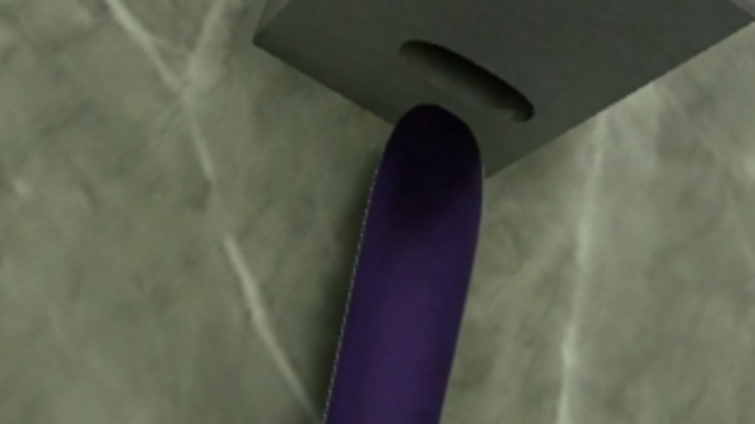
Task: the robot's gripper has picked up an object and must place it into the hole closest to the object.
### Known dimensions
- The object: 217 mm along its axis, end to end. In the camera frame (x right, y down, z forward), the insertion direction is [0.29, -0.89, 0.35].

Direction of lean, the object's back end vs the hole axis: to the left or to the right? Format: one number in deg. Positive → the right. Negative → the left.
+4.0
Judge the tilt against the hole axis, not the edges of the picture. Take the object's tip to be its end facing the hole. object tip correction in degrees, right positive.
4.0
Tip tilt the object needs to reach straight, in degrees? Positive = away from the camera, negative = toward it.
-5.6°
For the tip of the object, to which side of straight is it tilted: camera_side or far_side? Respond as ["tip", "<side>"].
["tip", "far_side"]
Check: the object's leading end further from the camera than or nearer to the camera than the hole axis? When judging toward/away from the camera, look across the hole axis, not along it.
further
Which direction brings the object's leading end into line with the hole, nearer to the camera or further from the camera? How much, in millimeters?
nearer, 2.6 mm
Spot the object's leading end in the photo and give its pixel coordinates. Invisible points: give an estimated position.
(445, 114)
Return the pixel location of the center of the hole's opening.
(467, 82)
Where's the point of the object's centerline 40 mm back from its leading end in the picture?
(393, 353)
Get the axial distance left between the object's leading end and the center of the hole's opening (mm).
4.6 mm
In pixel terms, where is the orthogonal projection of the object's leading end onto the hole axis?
(459, 108)
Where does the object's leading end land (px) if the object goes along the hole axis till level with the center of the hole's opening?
(453, 88)
